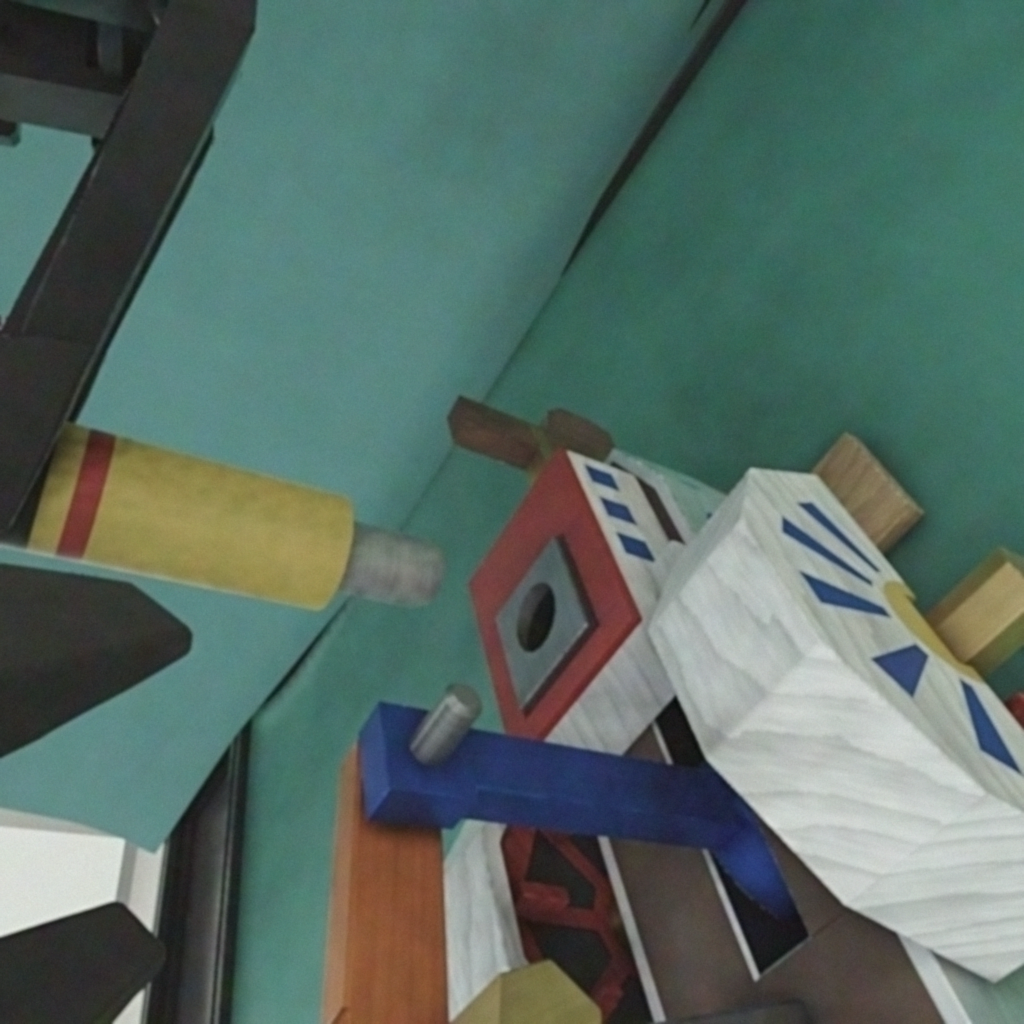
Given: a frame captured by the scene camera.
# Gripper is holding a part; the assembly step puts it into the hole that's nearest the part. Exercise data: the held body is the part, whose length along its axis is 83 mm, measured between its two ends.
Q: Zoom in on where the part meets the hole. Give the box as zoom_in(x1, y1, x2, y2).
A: zoom_in(150, 350, 690, 890)
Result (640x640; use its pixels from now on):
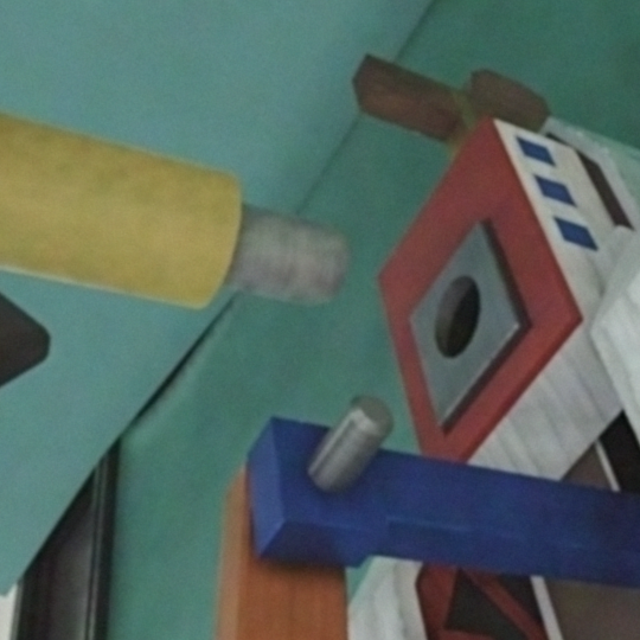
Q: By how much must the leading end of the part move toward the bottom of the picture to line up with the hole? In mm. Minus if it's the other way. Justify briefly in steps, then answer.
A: Leading end at (333, 267), hole at (456, 316)
Gap along the axis ≈ 22.8 mm
Pushed straight in, it lands at (447, 298)
Its miss has a component of 15.0 px toward the top of the picture
Scale that way ≈ 5.71 px/mm
Offset = 15.0 / 5.71 = 2.6 mm
Answer: 2.6
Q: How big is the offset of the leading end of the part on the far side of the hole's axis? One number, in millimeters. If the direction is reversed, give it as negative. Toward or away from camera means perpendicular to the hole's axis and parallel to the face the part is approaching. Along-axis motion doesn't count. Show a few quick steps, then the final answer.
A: Leading end at (333, 267), hole at (456, 316)
Gap along the axis ≈ 22.8 mm
Pushed straight in, it lands at (447, 298)
Its miss has a component of 13.4 px further from the camera
Scale that way ≈ 2.84 px/mm
Offset = 13.4 / 2.84 = 4.7 mm
Answer: 4.7
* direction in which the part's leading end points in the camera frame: [0.85, 0.24, 0.46]
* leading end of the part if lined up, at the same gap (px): (340, 286)
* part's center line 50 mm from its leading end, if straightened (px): (29, 185)
